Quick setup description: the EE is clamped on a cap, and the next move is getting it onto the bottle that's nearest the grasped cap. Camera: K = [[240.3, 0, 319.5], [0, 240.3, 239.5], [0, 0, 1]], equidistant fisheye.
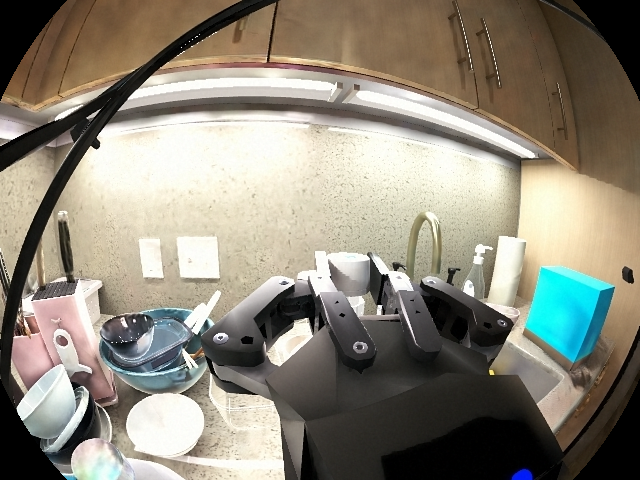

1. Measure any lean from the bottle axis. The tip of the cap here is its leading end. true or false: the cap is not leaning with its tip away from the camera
true
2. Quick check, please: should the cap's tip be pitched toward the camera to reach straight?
No
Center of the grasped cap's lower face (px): (346, 289)
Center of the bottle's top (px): (345, 299)
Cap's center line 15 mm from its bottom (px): (347, 268)
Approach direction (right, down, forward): [-0.04, 0.99, 0.17]
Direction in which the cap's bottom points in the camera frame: [-0.03, 0.99, 0.12]
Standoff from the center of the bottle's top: 7.0 mm
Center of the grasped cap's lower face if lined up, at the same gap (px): (346, 289)
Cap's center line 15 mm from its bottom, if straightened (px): (347, 268)
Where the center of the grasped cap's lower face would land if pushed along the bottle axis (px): (345, 298)
